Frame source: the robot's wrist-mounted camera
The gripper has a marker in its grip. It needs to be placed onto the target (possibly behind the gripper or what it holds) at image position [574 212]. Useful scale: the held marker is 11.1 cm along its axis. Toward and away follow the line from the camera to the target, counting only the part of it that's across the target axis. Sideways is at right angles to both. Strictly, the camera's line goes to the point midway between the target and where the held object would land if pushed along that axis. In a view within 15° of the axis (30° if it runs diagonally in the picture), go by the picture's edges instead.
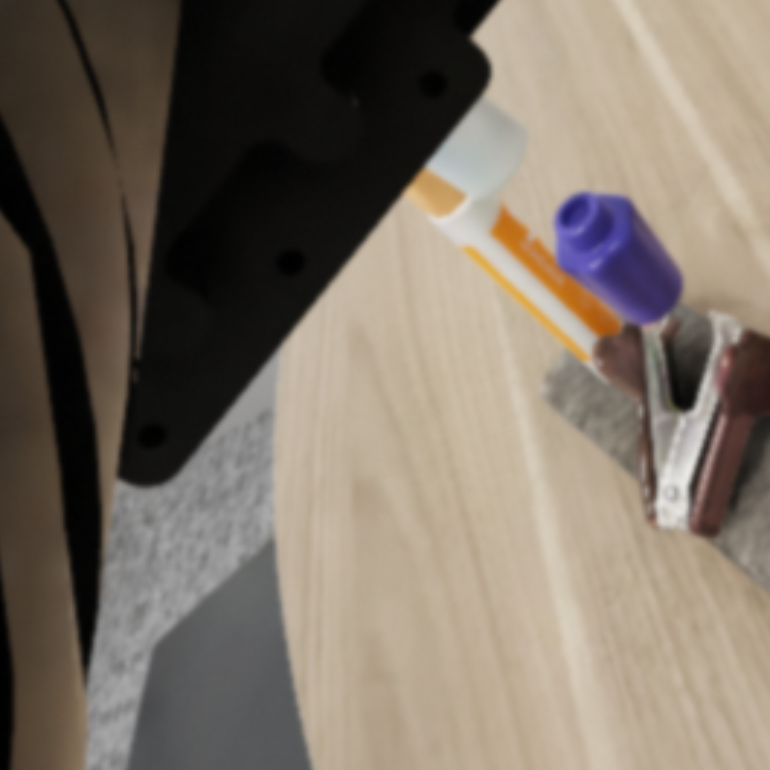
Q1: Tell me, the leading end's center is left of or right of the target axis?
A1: left

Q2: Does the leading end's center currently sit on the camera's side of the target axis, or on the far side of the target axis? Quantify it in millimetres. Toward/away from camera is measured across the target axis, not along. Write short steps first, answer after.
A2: Leading end at [497, 159], target at [574, 212]
Gap along the axis ≈ 16.9 mm
Pushed straight on, it lands at [546, 209]
Its miss has a component of 22.3 px away from the camera
Scale that way ≈ 3.17 px/mm
Offset = 22.3 / 3.17 = 7.0 mm
Answer: far side, 7.0 mm

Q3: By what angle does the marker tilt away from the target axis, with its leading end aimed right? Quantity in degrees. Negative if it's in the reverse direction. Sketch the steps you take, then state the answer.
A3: Leading end at [497, 159]
10 mm back along its center line: [459, 134]
If it were straight, that would be at [466, 128]
The difference has a component of 8.9 px left
At about 5.26 px/mm, that's 8.9 / 5.26 = 1.7 mm
Its tail end leans asin(1.7 / 10) = 10° that way, so its leading end points right
Answer: +10

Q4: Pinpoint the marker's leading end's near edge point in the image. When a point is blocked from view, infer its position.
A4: [513, 177]

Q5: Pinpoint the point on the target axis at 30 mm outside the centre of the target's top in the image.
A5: [484, 118]
